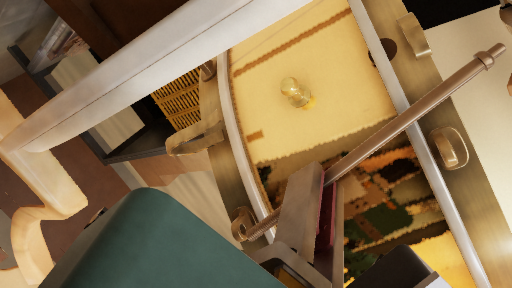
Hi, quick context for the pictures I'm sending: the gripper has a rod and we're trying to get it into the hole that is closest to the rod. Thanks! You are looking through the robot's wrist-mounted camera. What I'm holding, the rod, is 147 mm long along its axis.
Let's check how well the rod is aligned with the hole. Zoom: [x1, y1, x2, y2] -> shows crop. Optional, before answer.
[200, 188, 300, 288]
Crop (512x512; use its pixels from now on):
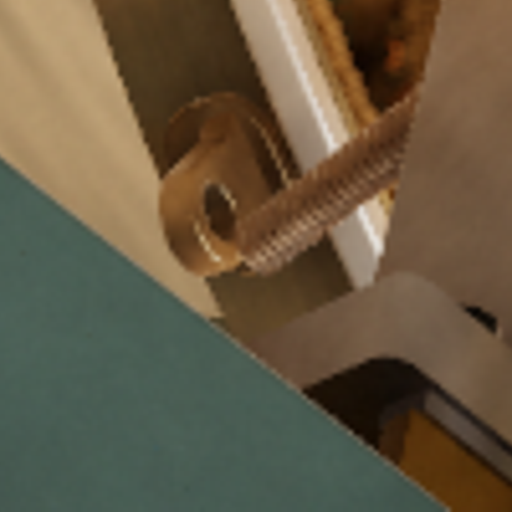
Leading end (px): x=249, y=252
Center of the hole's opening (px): x=221, y=212
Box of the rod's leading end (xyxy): [228, 226, 270, 279]
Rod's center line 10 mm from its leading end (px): x=317, y=201
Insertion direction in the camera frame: [-0.84, 0.40, 0.36]
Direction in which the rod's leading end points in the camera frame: [-0.72, 0.62, 0.33]
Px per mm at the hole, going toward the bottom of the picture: 9.1
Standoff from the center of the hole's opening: 0.62 cm
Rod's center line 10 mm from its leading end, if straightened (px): x=330, y=223
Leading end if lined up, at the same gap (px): x=268, y=194
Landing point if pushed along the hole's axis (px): x=200, y=270

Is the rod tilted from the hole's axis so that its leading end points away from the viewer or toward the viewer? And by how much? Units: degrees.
2° away

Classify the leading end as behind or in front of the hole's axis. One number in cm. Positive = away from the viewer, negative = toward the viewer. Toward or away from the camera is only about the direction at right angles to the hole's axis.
-0.87

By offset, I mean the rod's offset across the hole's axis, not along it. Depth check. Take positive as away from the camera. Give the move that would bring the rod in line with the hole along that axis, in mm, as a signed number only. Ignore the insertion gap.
+8.7

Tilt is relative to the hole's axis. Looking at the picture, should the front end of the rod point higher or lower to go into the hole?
higher

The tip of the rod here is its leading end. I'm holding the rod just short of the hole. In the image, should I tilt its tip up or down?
Up
